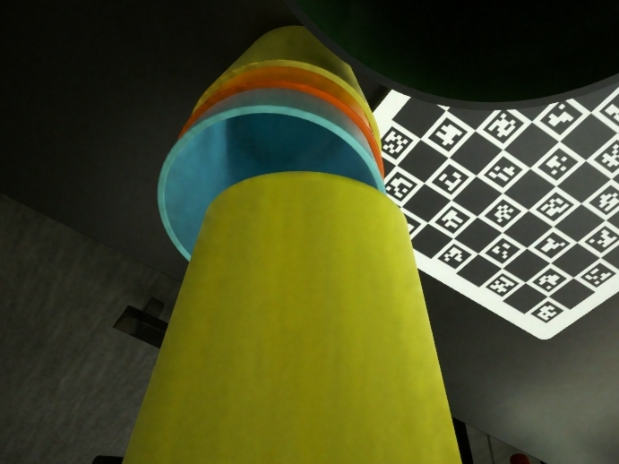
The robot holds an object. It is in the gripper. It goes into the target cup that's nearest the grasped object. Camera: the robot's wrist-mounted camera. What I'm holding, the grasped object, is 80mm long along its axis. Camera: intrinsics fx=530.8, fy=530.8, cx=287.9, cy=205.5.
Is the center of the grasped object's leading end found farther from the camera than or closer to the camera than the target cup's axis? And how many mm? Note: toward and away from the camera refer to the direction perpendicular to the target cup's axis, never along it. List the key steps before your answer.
Leading end at (305, 227), target cup at (271, 212)
Gap along the axis ≈ 22.5 mm
Pushed straight in, it lands at (308, 186)
Its miss has a component of 31.6 px closer to the camera
Scale that way ≈ 2.5 px/mm
Offset = 31.6 / 2.5 = 12.6 mm
So: Closer, 12.6 mm

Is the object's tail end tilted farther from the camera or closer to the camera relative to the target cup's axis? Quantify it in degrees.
Farther, 22 degrees

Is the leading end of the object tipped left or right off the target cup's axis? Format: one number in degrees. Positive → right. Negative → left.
-3

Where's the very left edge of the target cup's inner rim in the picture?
(163, 198)

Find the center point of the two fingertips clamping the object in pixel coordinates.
(296, 451)

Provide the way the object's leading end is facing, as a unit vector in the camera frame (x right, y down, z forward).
[0.06, -0.84, 0.55]

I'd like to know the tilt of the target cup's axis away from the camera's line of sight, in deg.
36 degrees

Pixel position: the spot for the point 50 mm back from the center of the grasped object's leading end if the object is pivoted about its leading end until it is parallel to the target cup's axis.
(293, 368)

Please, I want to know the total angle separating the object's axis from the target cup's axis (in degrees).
22 degrees

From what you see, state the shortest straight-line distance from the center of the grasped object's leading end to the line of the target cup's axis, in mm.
16.9 mm
